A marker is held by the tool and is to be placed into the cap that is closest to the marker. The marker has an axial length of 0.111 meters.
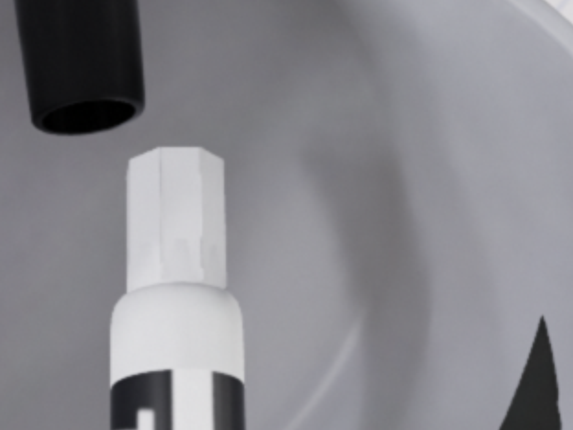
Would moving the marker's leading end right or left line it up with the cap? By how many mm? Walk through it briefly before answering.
Leading end at (174, 168), cap at (88, 117)
Gap along the axis ≈ 11.3 mm
Pushed straight in, it lands at (165, 85)
Its miss has a component of 79.4 px right
Scale that way ≈ 7.4 px/mm
Offset = 79.4 / 7.4 = 10.7 mm
Answer: 10.7 mm left
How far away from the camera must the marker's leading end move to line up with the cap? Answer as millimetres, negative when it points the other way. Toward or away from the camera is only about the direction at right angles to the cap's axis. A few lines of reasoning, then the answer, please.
Leading end at (174, 168), cap at (88, 117)
Gap along the axis ≈ 11.3 mm
Pushed straight in, it lands at (165, 85)
Its miss has a component of 19.9 px closer to the camera
Scale that way ≈ 2.47 px/mm
Offset = 19.9 / 2.47 = 8.1 mm
Answer: 8.1
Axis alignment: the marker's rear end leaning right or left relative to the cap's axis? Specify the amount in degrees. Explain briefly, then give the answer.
Leading end at (174, 168)
30 mm back along its center line: (177, 385)
If it were straight, that would be at (199, 392)
The difference has a component of 22.2 px left
At about 7.82 px/mm, that's 22.2 / 7.82 = 2.8 mm
Its rear end leans asin(2.8 / 30) = 5° that way, so its leading end points right
Answer: 5° left
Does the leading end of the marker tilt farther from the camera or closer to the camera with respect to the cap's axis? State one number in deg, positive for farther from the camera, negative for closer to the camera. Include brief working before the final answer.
If it were straight, the marker would be seen about 74° from end-on
It's seen about 64° from end-on
Its rear end leans 74 - 64 = 10° closer to the camera, so its leading end points farther from the camera
Answer: 10
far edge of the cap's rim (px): (91, 131)
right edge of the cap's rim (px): (135, 109)
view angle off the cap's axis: 71°
